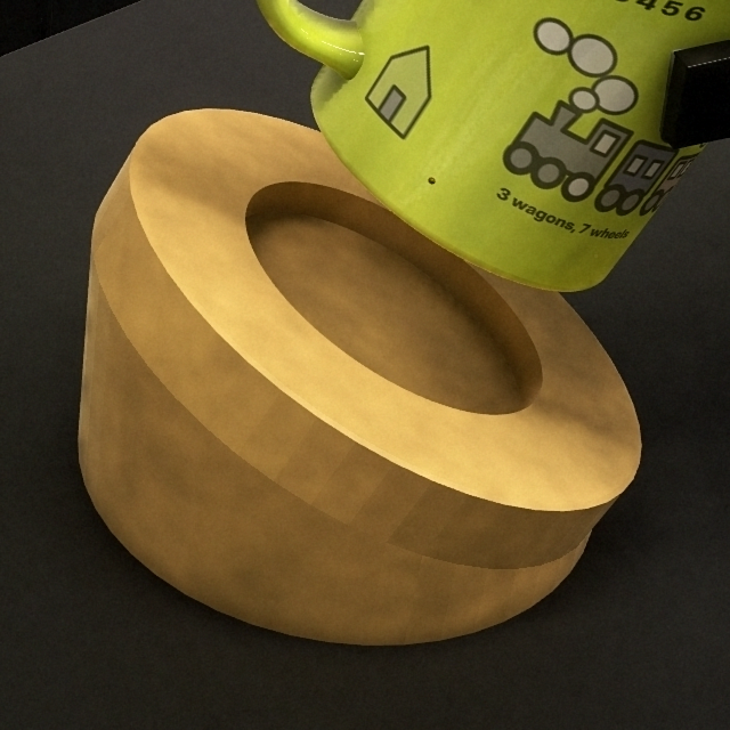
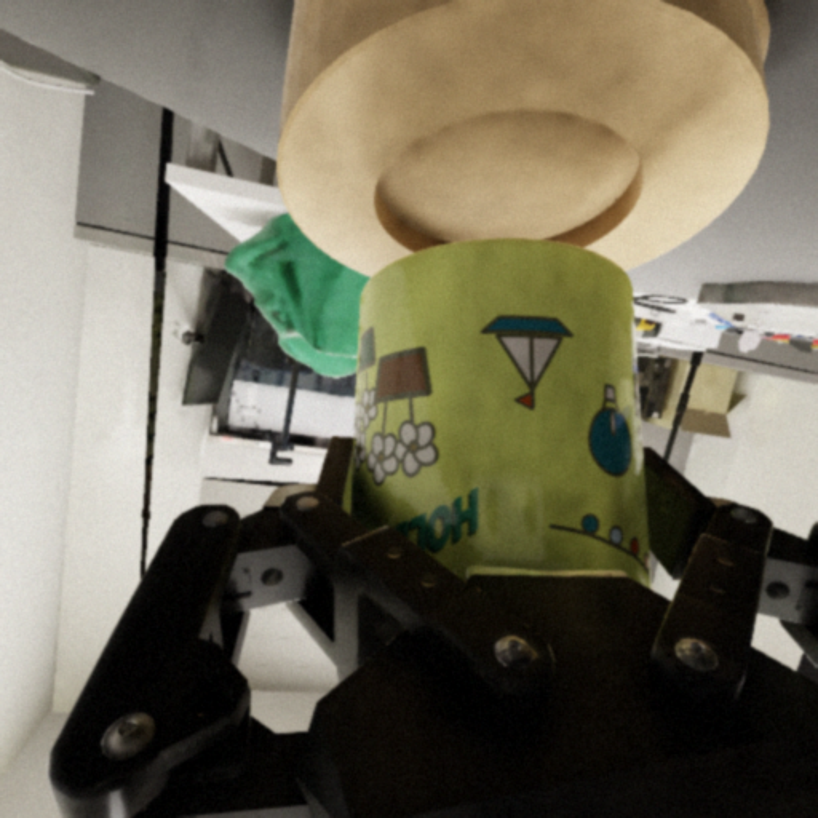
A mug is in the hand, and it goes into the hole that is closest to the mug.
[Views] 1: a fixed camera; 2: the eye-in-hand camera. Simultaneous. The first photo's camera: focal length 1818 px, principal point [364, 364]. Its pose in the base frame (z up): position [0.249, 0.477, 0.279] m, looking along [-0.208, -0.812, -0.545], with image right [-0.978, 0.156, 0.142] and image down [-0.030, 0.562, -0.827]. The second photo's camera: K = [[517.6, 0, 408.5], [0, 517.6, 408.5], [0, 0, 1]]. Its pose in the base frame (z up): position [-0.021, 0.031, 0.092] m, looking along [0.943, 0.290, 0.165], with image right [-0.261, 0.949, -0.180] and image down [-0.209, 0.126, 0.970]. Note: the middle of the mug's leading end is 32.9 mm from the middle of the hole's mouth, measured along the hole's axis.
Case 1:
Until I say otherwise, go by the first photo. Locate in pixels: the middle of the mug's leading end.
[459, 179]
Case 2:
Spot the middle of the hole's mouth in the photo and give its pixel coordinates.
[397, 293]
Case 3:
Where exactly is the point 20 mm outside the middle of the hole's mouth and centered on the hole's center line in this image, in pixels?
[440, 231]
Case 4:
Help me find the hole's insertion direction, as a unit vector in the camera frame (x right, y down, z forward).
[-0.52, 0.73, 0.45]
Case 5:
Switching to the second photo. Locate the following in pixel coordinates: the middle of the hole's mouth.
[502, 207]
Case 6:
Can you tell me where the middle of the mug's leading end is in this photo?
[490, 301]
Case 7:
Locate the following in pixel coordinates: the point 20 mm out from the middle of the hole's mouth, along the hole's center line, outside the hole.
[503, 263]
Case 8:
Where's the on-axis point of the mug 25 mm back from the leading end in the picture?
[491, 376]
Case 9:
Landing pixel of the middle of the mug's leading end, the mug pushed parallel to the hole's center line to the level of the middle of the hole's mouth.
[490, 209]
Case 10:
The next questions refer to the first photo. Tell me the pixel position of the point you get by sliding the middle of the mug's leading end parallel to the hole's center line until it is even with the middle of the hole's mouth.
[387, 282]
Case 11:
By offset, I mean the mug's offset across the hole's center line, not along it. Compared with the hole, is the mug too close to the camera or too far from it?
Too far
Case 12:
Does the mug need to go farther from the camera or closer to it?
Closer to the camera, by 2 mm.
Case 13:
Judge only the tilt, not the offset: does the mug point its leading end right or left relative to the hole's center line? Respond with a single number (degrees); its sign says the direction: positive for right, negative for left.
1
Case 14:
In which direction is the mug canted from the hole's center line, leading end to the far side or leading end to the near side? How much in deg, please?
Far side, 1°
